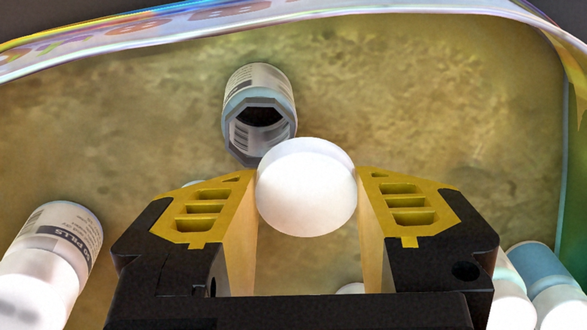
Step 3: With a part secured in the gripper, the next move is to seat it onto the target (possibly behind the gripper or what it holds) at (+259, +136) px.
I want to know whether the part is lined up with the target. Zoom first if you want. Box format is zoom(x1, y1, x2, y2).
zoom(160, 20, 420, 280)
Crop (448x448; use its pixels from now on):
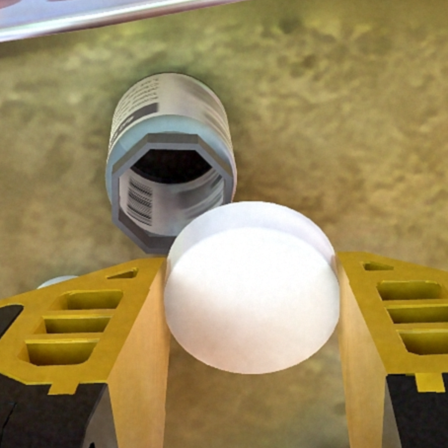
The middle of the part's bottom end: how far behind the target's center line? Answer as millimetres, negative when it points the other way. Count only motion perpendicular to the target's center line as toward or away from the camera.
4.8
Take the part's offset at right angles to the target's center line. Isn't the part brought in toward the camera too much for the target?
No
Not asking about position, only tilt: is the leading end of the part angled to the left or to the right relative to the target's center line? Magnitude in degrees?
right, 4.5°
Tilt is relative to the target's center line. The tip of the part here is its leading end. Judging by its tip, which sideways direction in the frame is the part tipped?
Right
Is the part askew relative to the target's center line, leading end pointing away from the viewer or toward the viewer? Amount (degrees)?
toward, 8.3°
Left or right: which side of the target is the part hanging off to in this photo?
right
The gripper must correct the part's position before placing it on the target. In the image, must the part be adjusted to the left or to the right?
To the left
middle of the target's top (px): [171, 200]
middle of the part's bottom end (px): [251, 273]
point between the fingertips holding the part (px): [251, 280]
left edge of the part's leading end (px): [166, 278]
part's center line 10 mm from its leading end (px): [252, 304]
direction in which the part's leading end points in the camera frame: [0.01, -0.55, 0.84]
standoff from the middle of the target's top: 30.0 mm
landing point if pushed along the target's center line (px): [241, 214]
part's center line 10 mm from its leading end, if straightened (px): [255, 297]
